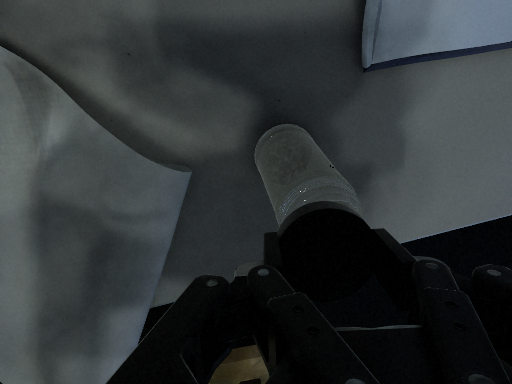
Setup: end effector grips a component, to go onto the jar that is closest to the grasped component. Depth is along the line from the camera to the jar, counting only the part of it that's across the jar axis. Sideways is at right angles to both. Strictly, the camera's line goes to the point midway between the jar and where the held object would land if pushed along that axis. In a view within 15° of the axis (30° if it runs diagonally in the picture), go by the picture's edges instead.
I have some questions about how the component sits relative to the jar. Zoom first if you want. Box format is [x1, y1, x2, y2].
[240, 150, 430, 340]
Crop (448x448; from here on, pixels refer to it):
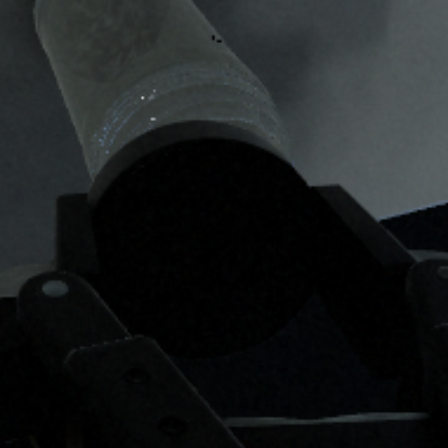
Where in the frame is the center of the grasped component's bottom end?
[193, 228]
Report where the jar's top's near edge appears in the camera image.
[174, 123]
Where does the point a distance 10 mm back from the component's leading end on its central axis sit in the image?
[202, 248]
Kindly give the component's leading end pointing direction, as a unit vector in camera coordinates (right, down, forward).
[0.00, -0.26, 0.96]
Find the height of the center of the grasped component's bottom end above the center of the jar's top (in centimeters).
0.88
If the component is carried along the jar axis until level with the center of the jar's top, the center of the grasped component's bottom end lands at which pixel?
[180, 202]
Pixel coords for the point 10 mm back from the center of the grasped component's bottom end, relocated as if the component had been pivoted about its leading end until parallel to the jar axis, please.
[209, 259]
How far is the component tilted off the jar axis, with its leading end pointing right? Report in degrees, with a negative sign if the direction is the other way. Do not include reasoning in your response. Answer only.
0.6
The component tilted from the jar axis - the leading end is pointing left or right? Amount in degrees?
0.6 degrees right
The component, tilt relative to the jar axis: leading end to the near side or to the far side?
far side
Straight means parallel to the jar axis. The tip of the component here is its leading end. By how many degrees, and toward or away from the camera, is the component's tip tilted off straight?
19.2 degrees, away from the camera.
